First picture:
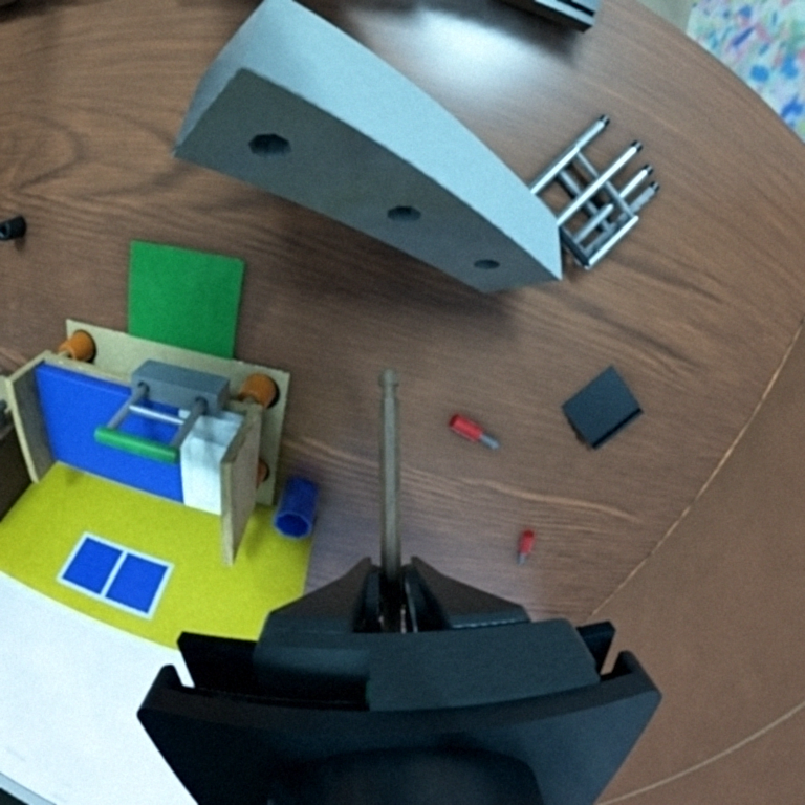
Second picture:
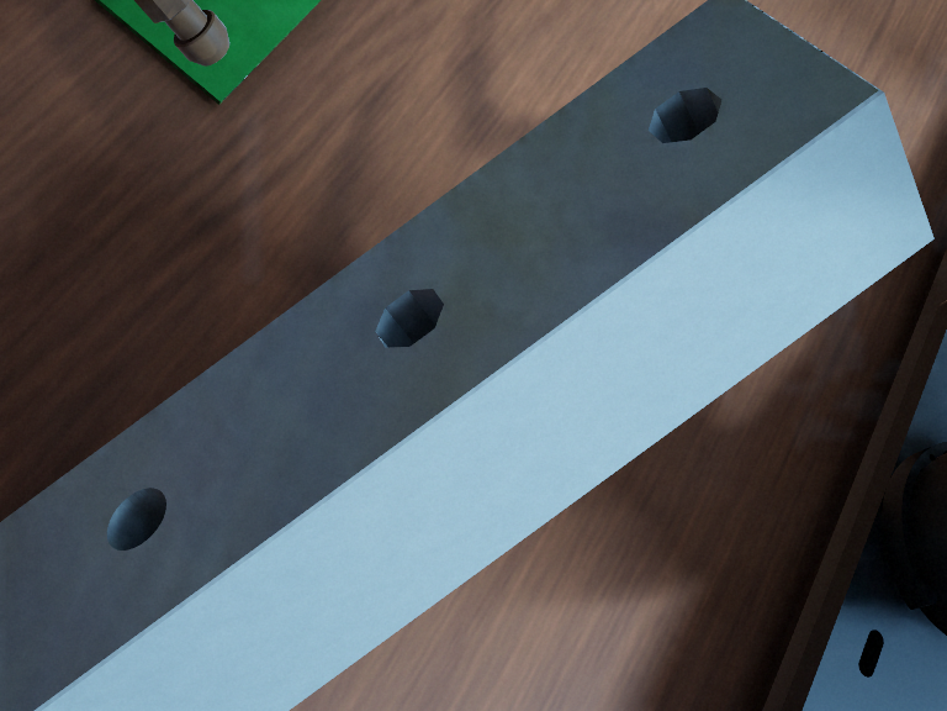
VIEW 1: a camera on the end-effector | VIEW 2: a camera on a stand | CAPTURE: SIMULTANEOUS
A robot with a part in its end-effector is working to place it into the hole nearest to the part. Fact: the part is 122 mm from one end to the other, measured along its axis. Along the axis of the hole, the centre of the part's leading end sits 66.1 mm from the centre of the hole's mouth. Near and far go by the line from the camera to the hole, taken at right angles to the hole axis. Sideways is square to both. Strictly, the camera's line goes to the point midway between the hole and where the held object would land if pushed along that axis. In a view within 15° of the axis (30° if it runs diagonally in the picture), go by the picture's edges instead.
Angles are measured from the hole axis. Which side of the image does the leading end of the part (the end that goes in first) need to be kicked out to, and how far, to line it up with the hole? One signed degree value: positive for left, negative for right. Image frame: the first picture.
-3°
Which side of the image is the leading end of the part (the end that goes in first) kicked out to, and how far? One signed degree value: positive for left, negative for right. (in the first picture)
3°
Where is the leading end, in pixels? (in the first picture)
[388, 369]
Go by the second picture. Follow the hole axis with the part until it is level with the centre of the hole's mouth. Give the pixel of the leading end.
[412, 306]
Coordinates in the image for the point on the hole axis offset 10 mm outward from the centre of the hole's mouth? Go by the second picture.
[383, 285]
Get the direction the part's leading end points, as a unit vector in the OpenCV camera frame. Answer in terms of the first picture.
[-0.01, -1.00, 0.05]
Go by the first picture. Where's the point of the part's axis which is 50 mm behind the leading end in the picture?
[390, 501]
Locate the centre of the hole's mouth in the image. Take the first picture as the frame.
[404, 214]
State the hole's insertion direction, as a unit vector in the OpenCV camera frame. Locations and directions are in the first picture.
[0.04, -1.00, 0.07]
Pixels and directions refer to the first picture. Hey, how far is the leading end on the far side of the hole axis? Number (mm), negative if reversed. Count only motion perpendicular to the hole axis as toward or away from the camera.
0
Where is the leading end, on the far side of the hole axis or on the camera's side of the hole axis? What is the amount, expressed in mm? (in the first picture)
0 mm
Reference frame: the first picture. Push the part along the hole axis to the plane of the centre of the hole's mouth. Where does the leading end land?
[397, 214]
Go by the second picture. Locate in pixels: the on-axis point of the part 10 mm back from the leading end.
[176, 8]
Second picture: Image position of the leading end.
[215, 53]
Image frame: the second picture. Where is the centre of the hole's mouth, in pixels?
[409, 318]
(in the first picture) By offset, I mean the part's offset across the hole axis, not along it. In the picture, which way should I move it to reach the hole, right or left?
right
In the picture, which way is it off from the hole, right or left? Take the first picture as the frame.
left
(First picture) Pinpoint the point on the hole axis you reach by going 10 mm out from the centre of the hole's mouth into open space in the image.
[403, 235]
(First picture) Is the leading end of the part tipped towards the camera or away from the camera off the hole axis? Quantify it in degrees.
towards, 1 deg
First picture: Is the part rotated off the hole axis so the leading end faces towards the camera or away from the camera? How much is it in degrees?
towards, 1 deg
